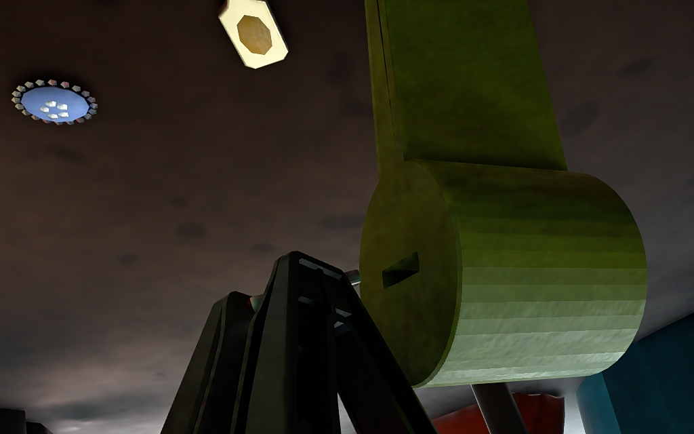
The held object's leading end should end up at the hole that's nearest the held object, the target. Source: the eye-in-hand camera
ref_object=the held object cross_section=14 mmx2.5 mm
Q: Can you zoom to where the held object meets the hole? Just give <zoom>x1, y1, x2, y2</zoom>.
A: <zoom>230, 160, 470, 400</zoom>
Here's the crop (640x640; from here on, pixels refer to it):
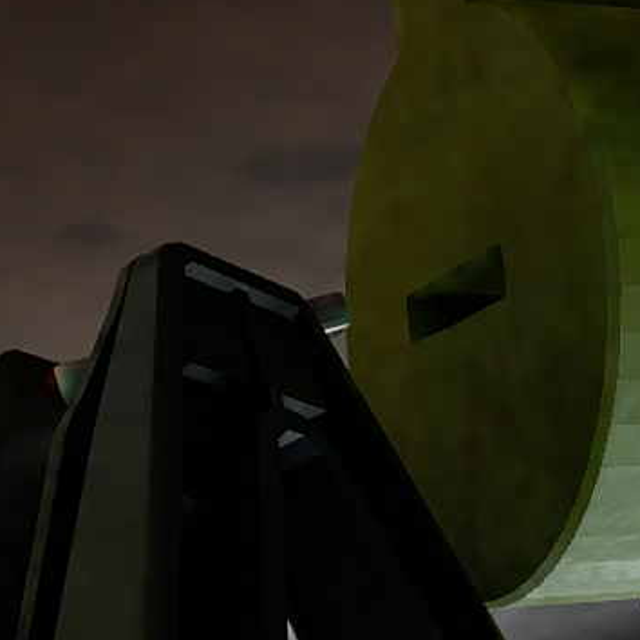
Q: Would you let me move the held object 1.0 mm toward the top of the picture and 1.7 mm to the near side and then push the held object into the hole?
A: Not yet. Tilt the held object's tail end 14° toward the top of the picture and 5° to the far side, pivoting on its leading end. Roll it 6° clockwise, as seen from its tail end. Then make that move, and slide it straight in.
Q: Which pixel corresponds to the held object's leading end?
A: [342, 312]
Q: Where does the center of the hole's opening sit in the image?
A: [453, 297]
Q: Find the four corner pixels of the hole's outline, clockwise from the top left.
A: [405, 296], [501, 240], [507, 297], [410, 347]
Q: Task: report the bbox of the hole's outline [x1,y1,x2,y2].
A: [405, 240, 507, 347]
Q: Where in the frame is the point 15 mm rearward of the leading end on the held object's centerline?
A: [129, 370]
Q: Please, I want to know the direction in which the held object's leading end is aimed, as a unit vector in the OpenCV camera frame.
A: [0.88, -0.19, 0.43]
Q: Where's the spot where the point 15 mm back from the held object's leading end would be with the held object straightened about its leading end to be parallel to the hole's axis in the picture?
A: [118, 312]
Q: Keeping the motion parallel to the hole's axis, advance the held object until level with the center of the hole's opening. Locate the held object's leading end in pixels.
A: [442, 312]
